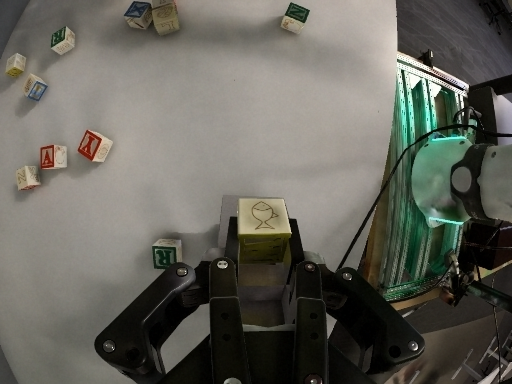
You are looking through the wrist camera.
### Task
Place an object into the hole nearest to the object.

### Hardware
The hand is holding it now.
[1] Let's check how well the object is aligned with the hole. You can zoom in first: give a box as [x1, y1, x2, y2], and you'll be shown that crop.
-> [160, 170, 310, 320]
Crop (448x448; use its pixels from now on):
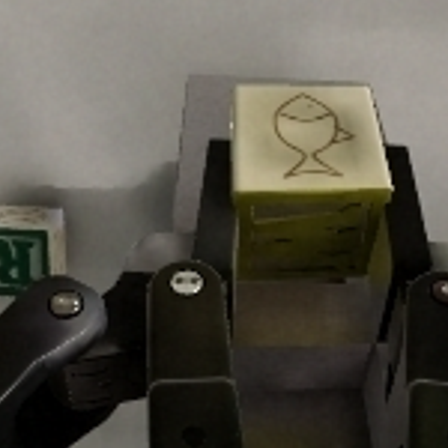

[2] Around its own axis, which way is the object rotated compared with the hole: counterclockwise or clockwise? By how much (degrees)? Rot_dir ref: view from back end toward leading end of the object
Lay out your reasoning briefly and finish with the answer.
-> Across its leading end, its midline runs from [230, 225] to [360, 225]
Matched to the hole, that would run from [230, 225] to [361, 226]
So it's rolled about 1° counterclockwise
Answer: counterclockwise, 1°

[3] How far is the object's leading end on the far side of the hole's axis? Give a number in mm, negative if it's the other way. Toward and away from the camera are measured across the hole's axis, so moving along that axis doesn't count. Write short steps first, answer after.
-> Leading end at [296, 226], hole at [293, 235]
Gap along the axis ≈ 11.8 mm
Pushed straight in, it lands at [291, 261]
Its miss has a component of 25.7 px to the near side
Scale that way ≈ 2.91 px/mm
Offset = 25.7 / 2.91 = 8.8 mm
Answer: -8.8

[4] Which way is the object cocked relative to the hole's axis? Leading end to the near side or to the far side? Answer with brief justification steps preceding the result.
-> If it were straight, the object would be seen about 46° from end-on
It's seen about 38° from end-on
Its back end leans 46 - 38 = 8° to the near side, so its leading end points to the far side
Answer: far side

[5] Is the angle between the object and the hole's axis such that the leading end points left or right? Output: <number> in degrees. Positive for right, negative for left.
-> 0

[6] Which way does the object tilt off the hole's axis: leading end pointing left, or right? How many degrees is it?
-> 0°

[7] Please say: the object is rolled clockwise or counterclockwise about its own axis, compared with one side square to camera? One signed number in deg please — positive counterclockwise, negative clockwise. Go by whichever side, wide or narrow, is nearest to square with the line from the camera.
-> 10

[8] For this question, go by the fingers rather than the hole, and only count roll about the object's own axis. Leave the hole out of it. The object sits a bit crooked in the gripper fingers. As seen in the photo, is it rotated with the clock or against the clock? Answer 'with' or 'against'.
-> against

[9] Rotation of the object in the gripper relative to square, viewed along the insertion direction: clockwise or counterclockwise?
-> Counterclockwise

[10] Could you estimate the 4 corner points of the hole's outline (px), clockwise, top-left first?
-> [229, 190], [348, 194], [365, 285], [228, 283]

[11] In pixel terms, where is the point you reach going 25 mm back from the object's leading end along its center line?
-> [307, 149]
